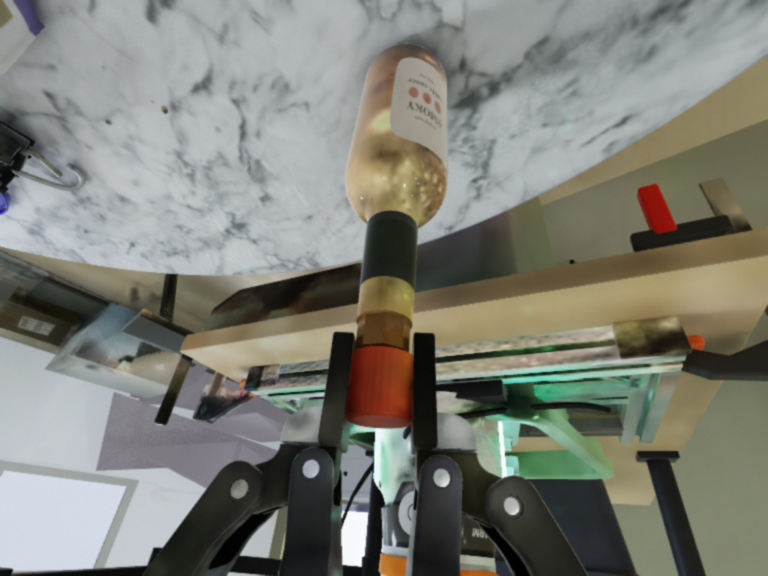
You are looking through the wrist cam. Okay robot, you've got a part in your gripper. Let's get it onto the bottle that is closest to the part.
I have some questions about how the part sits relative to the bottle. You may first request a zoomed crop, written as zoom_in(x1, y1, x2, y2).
zoom_in(330, 330, 440, 440)
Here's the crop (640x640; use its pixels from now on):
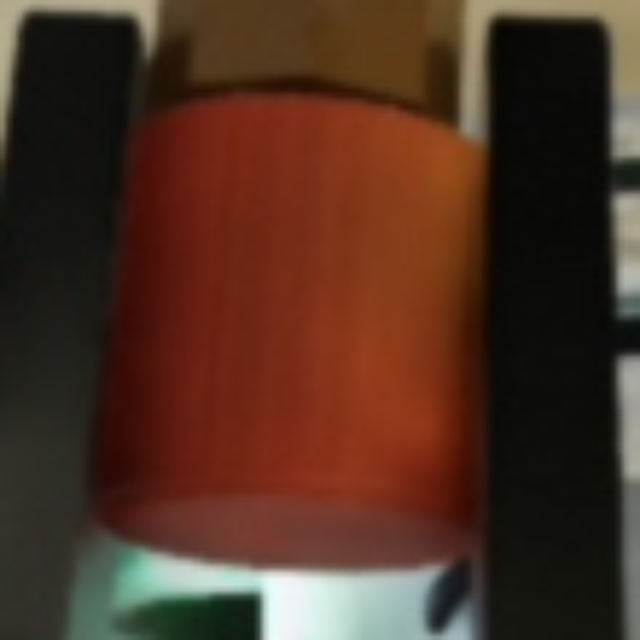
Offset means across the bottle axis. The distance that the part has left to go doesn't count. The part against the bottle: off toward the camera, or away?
away
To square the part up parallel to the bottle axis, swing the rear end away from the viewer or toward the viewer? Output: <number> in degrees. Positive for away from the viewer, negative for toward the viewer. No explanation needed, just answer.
-1
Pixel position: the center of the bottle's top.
[302, 141]
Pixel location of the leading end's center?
[314, 167]
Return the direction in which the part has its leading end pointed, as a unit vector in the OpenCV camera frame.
[0.07, -0.85, 0.53]
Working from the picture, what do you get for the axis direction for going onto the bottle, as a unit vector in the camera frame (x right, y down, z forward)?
[0.07, -0.83, 0.55]
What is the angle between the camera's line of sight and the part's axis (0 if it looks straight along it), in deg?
69°
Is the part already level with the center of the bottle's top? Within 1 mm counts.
Yes
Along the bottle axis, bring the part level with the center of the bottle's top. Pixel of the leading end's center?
[315, 156]
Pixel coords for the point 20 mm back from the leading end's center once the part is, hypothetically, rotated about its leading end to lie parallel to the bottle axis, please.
[287, 506]
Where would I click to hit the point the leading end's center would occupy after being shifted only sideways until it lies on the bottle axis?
[301, 152]
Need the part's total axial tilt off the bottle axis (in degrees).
1°
